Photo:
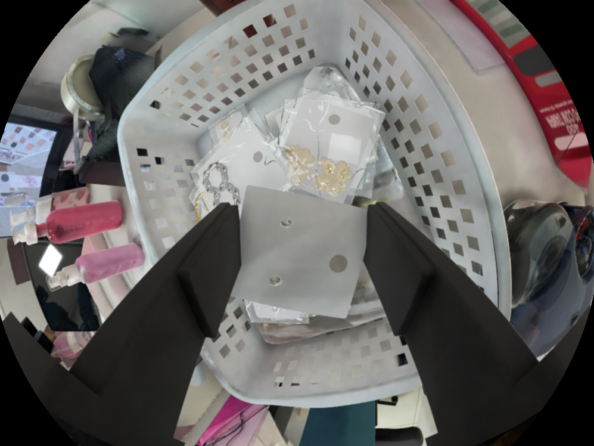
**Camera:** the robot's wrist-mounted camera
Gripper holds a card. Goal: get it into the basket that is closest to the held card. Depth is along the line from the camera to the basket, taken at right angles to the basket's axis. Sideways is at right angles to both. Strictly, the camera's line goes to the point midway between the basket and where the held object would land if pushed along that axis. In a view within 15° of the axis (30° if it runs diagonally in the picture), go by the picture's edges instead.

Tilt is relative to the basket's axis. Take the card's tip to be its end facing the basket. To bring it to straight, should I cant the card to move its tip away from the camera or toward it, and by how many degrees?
Tip toward the camera, 14°
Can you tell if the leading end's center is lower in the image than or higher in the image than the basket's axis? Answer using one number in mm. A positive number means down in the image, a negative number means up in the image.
23.0
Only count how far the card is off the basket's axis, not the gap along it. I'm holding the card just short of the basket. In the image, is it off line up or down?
down
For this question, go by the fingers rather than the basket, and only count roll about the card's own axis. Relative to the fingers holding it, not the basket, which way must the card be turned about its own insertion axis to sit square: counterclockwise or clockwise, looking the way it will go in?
Counterclockwise
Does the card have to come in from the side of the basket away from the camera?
No
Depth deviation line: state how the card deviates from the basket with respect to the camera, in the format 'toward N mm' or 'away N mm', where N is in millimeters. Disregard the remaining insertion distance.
toward 4.9 mm
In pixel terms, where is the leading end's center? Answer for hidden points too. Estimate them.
(299, 255)
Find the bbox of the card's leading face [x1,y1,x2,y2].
[229, 184, 373, 318]
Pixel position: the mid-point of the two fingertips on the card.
(303, 231)
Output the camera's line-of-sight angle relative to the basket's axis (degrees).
21
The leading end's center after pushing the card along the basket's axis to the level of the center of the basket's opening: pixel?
(305, 247)
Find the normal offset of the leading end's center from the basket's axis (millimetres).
23.5
